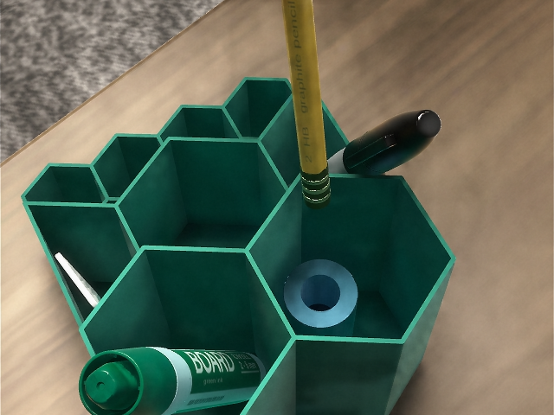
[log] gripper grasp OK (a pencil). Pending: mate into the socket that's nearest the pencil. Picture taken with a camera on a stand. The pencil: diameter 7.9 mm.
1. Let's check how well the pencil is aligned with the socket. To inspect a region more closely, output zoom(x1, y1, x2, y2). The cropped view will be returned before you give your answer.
zoom(150, 90, 450, 390)
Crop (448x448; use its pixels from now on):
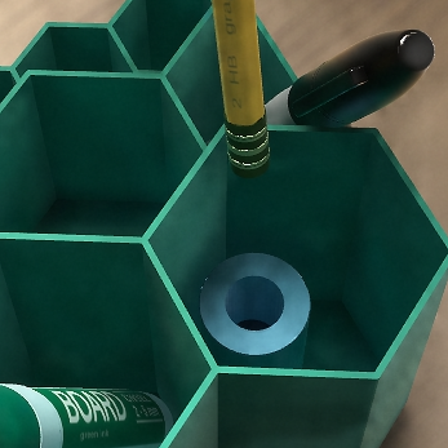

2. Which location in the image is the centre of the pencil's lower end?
(250, 164)

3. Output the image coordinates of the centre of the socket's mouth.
(254, 303)

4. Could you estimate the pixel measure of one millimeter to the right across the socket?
4.6

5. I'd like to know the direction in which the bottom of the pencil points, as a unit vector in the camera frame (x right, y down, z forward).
[0.10, 0.65, 0.75]

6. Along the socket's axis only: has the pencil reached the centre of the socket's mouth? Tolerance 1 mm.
no

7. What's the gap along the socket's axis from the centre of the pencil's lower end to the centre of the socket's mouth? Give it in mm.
53.1 mm

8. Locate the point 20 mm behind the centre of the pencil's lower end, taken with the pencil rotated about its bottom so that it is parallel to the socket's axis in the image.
(252, 112)

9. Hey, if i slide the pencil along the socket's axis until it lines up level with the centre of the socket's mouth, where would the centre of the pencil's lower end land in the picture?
(245, 275)

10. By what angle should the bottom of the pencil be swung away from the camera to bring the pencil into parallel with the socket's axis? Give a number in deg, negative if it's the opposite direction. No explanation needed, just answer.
13.6

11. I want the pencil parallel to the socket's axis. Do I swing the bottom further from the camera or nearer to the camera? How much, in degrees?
13.6 degrees further

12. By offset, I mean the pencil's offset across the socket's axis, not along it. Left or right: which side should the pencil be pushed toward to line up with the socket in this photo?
right

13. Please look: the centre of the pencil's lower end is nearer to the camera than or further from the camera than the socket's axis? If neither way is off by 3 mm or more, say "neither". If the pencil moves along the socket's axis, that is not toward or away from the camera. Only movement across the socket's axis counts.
further

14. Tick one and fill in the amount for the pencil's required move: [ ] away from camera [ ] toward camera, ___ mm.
Toward camera, 6.5 mm

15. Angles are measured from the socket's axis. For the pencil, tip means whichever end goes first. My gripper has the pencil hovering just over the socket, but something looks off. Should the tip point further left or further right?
Further left.

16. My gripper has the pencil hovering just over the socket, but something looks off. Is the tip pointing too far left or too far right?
Too far right.
